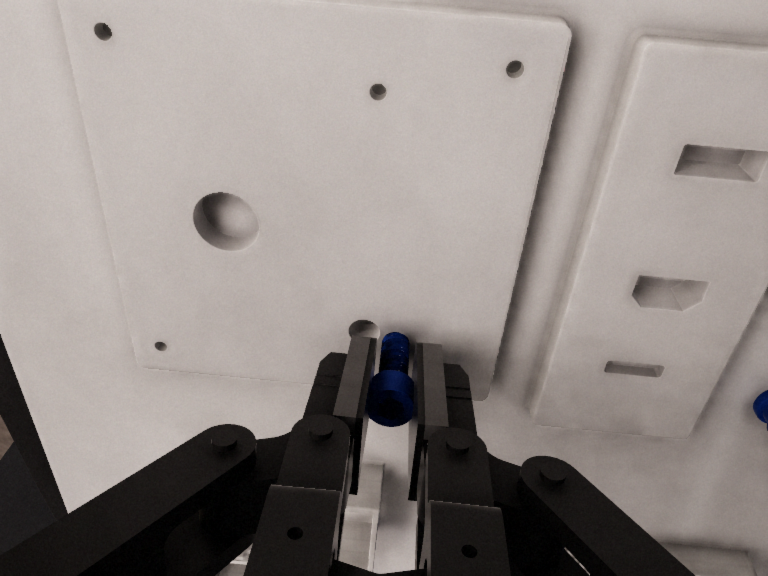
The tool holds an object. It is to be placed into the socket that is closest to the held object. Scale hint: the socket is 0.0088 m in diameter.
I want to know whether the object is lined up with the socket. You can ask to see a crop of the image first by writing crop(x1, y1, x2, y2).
crop(340, 280, 480, 420)
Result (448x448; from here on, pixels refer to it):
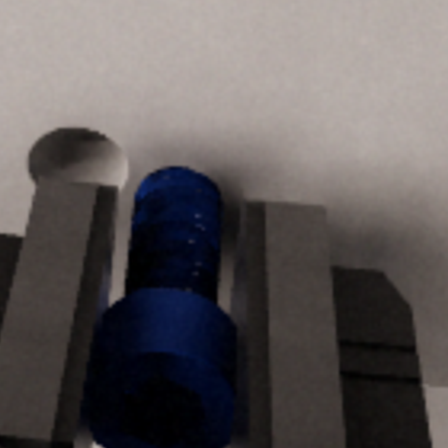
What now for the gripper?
Swing the object's back end 4 degrees away from the camera, pivoting on its leading end. Move the object 9.4 mm left and 1.1 mm towards the camera. Then guide it straight in.
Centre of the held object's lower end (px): [178, 199]
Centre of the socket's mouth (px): [77, 167]
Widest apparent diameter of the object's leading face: 90 px
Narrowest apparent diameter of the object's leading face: 72 px
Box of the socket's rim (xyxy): [29, 128, 126, 204]
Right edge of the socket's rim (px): [126, 172]
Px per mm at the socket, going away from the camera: 8.6
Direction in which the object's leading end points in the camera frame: [0.07, -0.52, 0.85]
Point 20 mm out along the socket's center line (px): [54, 320]
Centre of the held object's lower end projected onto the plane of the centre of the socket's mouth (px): [179, 188]
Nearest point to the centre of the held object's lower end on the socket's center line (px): [76, 177]
